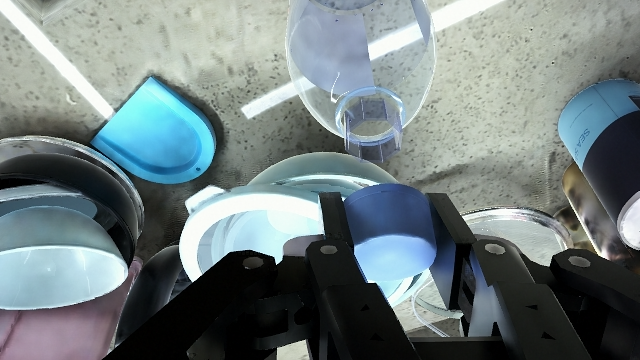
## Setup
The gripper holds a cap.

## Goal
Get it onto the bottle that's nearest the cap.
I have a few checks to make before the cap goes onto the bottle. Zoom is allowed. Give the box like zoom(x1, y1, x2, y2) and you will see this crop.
zoom(230, 30, 520, 320)
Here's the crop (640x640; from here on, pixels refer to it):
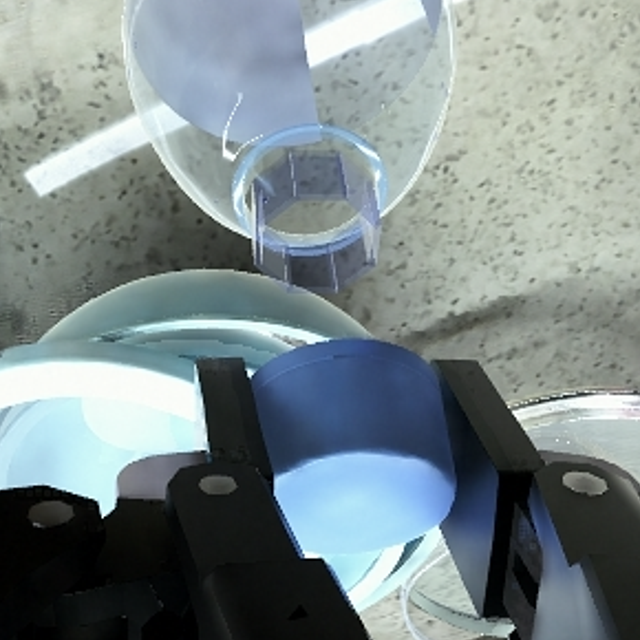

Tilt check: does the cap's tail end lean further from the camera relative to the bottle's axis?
Yes

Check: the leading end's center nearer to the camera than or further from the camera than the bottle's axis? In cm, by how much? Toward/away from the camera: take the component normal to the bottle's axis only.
0.67 cm nearer

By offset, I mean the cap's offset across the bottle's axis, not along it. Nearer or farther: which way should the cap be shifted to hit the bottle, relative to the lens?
Farther

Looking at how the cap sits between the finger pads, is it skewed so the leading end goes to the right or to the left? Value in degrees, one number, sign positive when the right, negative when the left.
1

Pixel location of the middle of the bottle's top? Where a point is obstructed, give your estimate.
(317, 245)

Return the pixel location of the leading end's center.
(338, 400)

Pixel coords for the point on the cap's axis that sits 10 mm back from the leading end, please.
(345, 456)

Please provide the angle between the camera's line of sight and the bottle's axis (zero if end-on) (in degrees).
37

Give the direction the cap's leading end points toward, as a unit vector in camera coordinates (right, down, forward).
[-0.02, -0.77, 0.63]

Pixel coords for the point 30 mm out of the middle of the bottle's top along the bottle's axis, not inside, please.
(332, 353)

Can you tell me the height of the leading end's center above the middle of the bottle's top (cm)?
4.77

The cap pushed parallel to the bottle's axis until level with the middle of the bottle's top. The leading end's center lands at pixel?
(312, 216)
